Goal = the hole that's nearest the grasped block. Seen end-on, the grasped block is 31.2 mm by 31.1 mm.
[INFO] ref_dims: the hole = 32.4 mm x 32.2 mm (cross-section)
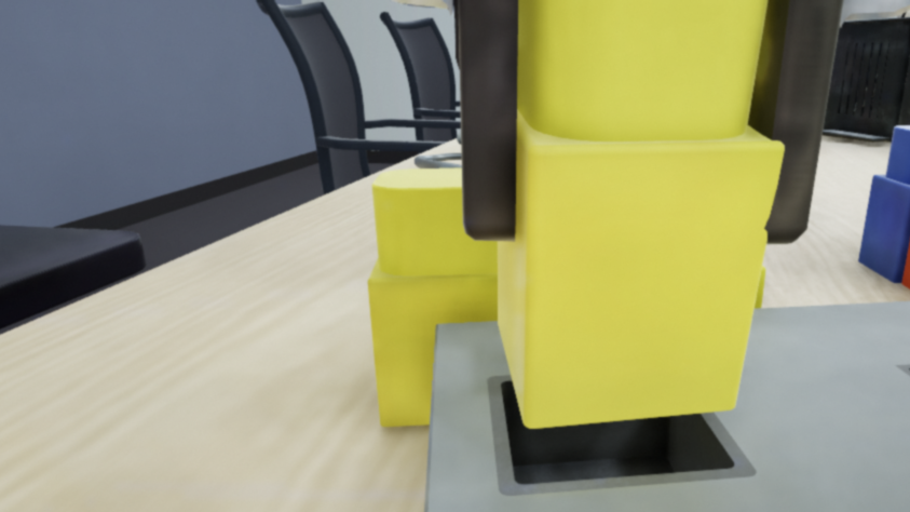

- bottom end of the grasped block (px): [605, 361]
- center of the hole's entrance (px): [605, 419]
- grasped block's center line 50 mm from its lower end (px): [633, 21]
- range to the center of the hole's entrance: 11.4 cm
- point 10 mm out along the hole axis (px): [606, 364]
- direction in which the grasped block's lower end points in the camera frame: [-0.03, 0.88, 0.47]
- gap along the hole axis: 10 mm
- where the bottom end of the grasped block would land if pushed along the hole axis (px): [603, 417]
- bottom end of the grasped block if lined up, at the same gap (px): [607, 362]
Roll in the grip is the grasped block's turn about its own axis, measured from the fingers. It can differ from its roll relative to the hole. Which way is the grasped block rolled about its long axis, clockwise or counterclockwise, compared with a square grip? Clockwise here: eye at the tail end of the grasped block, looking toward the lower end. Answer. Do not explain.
counterclockwise
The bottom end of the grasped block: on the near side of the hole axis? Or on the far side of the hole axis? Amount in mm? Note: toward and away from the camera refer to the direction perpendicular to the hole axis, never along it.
far side, 1 mm
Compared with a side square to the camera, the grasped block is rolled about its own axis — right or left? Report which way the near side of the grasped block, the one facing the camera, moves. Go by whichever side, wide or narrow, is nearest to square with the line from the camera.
right
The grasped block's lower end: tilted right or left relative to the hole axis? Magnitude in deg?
left, 2°
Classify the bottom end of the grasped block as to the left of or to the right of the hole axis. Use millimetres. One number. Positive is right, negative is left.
0
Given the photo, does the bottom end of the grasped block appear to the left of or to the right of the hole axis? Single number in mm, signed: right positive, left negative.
0
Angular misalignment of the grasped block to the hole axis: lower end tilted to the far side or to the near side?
far side
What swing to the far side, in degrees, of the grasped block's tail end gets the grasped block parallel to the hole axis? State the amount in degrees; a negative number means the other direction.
+7
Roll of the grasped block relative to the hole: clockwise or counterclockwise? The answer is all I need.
counterclockwise
